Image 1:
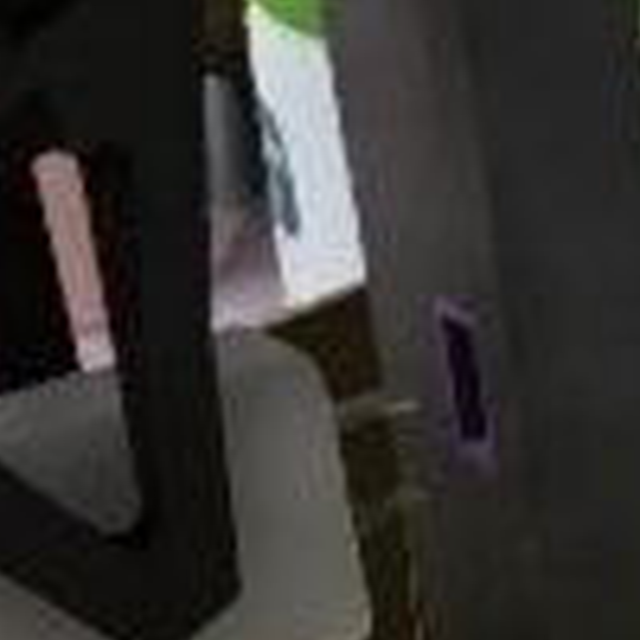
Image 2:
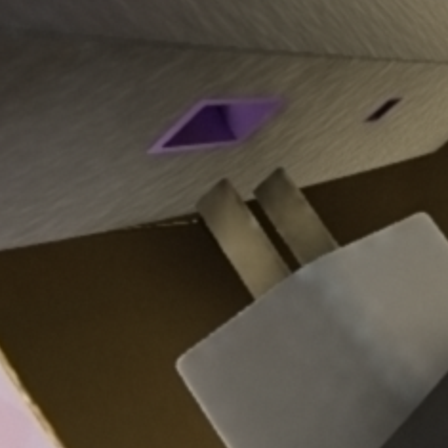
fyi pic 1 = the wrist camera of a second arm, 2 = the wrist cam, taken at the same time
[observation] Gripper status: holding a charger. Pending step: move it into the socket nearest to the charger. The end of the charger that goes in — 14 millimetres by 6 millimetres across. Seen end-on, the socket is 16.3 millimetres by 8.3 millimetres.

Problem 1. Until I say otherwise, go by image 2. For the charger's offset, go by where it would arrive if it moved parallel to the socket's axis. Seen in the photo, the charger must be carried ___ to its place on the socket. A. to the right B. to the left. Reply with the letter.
A
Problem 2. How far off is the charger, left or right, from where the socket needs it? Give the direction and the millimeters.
2 mm left
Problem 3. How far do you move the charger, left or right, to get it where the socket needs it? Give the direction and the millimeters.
2 mm right
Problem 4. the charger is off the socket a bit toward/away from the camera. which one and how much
away, 10 mm
